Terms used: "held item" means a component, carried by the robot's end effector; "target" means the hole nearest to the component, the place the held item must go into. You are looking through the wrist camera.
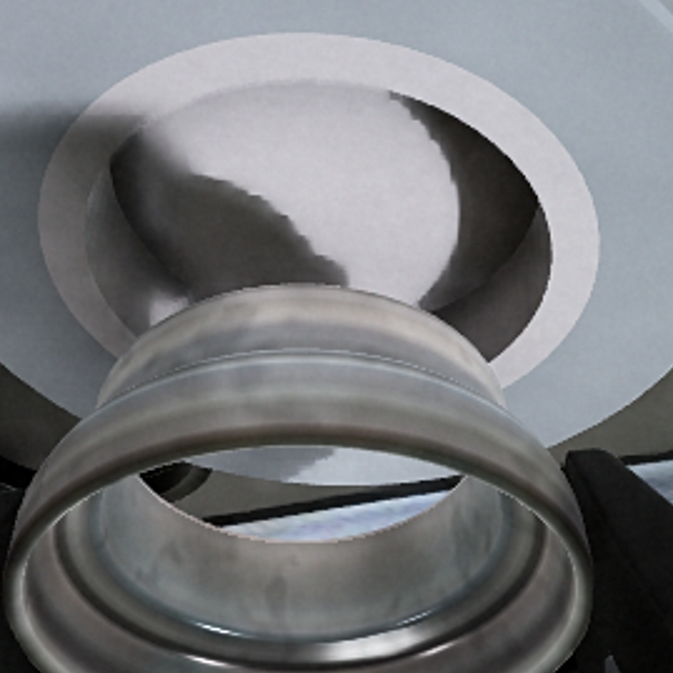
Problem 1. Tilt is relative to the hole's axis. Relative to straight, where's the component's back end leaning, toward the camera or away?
It's leaning toward the camera.

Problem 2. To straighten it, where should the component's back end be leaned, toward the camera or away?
It should be leaned away from the camera.

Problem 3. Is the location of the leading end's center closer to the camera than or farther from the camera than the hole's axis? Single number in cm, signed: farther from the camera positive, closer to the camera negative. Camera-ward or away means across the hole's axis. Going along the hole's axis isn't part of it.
0.5

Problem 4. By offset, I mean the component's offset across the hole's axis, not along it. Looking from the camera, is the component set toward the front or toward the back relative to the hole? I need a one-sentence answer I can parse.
It is set toward the back.

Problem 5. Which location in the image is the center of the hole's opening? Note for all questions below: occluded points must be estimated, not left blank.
(316, 269)

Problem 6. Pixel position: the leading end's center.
(302, 432)

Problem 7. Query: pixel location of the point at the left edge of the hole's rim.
(85, 247)

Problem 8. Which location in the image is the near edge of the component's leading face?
(315, 280)

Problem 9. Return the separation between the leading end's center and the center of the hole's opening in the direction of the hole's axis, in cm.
1.4 cm

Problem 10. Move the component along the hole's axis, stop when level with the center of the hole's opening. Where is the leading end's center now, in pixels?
(313, 309)
